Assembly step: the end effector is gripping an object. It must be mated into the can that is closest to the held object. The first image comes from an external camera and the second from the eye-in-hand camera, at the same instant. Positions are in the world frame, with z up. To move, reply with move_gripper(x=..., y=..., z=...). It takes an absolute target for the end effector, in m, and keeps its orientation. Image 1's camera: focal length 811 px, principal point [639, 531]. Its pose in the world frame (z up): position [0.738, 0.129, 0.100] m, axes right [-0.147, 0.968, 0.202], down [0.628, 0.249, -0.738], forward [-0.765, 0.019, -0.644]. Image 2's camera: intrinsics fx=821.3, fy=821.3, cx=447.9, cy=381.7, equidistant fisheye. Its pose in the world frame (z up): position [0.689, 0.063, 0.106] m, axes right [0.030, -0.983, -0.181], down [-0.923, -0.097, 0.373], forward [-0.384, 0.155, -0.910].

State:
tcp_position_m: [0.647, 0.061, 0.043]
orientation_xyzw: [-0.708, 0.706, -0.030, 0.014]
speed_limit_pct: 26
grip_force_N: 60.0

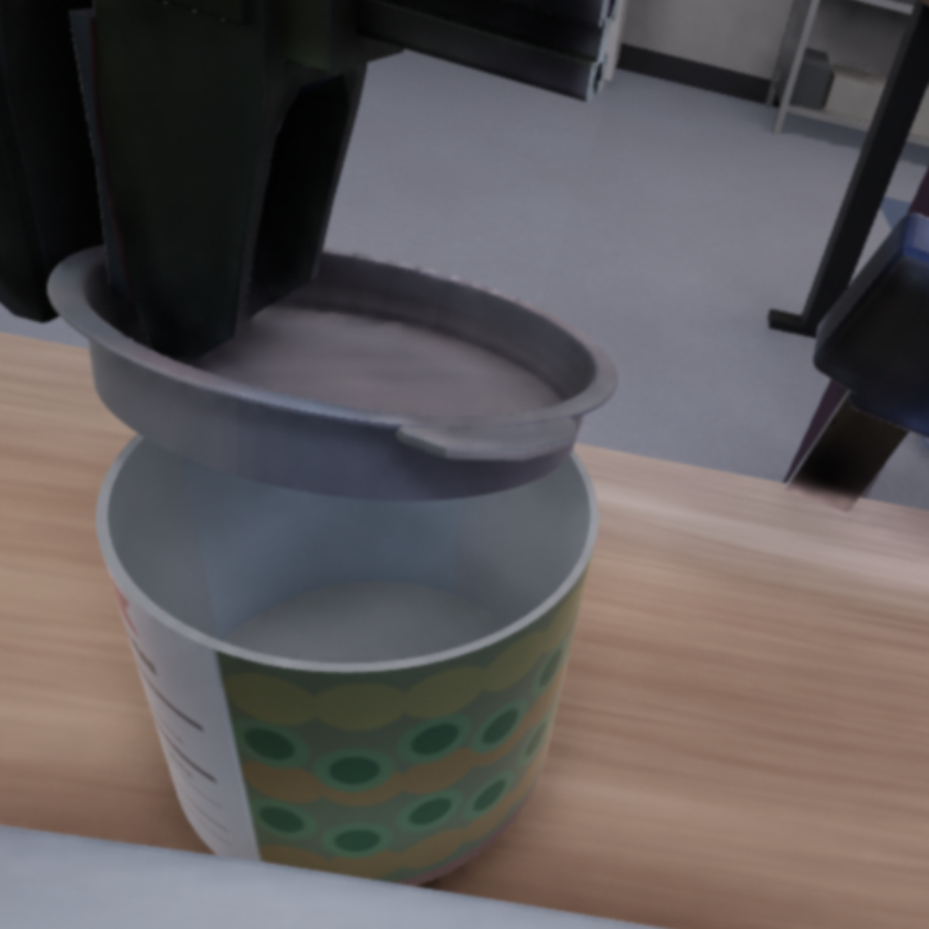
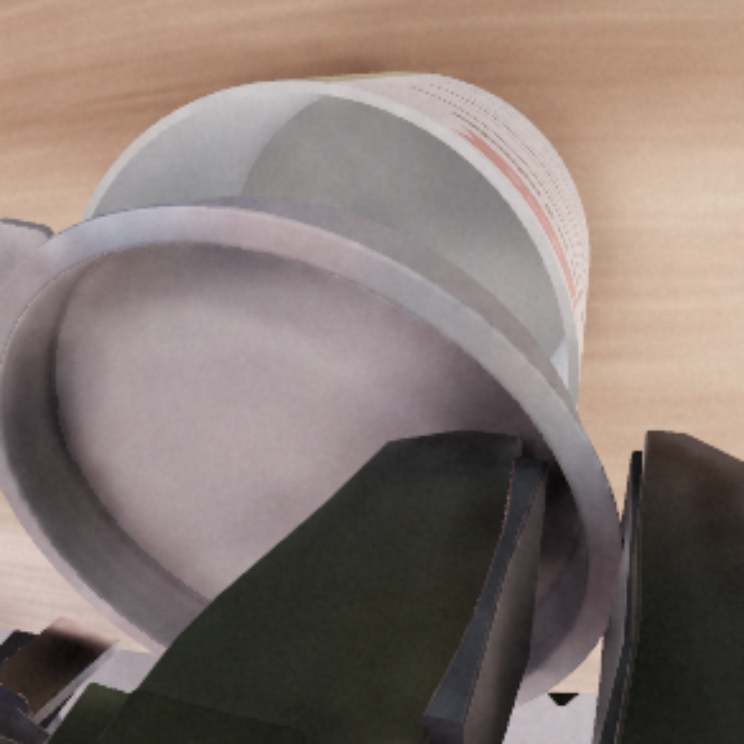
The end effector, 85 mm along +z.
move_gripper(x=0.647, y=0.061, z=0.128)
